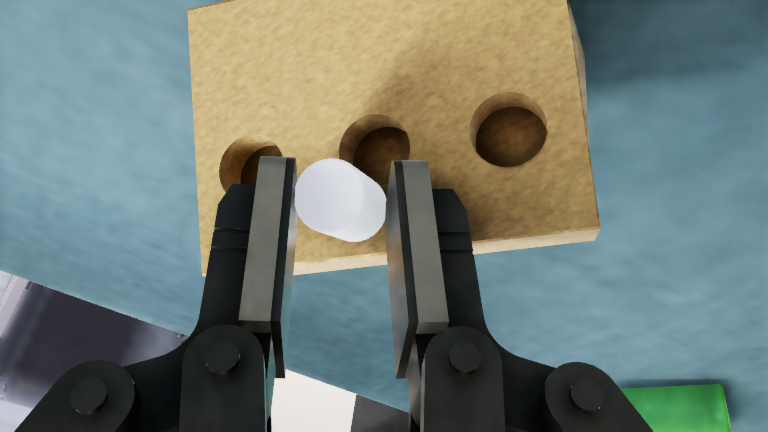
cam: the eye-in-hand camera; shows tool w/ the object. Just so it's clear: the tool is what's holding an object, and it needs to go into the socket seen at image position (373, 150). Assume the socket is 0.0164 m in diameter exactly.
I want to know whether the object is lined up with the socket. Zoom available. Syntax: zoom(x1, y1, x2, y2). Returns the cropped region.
zoom(220, 50, 580, 410)
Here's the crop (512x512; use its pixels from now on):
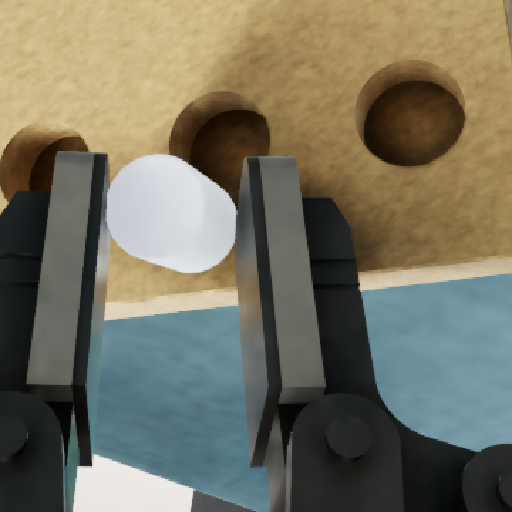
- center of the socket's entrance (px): (219,142)
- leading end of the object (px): (192,225)
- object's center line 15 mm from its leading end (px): (163,210)
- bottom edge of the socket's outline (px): (218,194)
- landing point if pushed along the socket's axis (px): (196,227)
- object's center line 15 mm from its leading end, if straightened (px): (162,211)

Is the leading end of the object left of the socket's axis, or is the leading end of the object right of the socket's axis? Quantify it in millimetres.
left, 3.6 mm

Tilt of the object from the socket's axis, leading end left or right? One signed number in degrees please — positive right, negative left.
-1

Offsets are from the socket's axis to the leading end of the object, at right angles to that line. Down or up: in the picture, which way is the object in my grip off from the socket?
down

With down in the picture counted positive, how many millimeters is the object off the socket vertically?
13.4 mm
